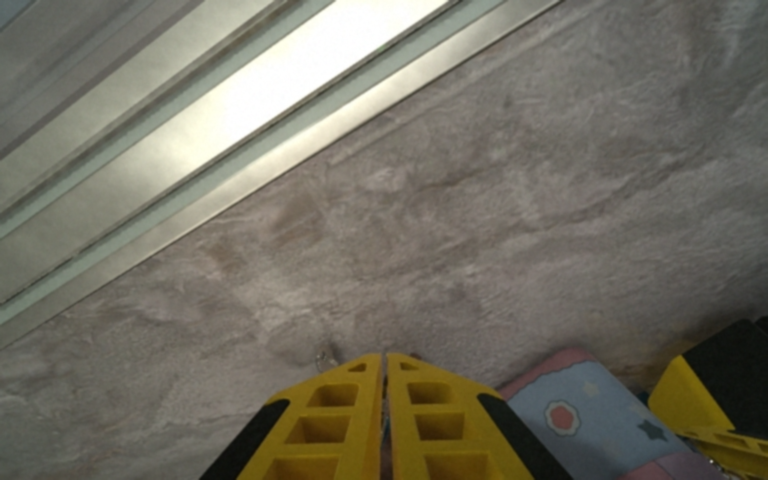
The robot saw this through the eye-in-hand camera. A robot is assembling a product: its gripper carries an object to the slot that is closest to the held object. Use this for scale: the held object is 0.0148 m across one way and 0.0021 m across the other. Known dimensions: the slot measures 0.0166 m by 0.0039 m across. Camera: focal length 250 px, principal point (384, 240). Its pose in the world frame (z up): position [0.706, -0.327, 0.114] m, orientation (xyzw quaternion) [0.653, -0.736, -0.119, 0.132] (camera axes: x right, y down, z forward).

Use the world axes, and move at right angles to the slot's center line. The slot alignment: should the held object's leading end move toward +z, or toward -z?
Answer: -z

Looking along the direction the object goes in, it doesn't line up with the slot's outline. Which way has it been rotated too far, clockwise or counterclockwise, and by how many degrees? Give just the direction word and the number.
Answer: counterclockwise 10

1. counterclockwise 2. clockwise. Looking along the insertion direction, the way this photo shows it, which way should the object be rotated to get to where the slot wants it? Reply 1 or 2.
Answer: 2

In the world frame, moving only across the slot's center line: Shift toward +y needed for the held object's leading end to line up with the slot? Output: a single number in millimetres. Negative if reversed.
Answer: 0.6

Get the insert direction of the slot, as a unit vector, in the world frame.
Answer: [-0.98, 0.19, 0.00]

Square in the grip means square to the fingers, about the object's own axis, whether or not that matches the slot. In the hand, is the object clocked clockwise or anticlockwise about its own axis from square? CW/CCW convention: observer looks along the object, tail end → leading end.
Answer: clockwise

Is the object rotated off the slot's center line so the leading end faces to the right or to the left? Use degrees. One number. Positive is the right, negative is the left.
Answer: 1

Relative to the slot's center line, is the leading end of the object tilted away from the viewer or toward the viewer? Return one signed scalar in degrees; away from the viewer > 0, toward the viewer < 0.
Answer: -1

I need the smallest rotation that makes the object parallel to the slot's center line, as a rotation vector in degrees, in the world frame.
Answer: [0, -1, -1]

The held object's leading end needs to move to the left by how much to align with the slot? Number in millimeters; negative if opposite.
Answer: 0.7

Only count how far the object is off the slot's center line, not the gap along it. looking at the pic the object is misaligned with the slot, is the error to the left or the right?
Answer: to the right
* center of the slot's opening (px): (378, 439)
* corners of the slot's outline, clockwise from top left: (383, 418), (391, 423), (373, 464), (364, 458)
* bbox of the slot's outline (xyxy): [364, 418, 391, 464]
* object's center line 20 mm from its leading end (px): (384, 399)
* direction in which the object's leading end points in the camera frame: [-0.07, 0.94, 0.33]
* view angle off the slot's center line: 31°
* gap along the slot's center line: 2.9 mm
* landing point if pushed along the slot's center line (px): (380, 441)
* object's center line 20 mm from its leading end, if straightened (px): (385, 400)
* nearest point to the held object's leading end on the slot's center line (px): (379, 434)
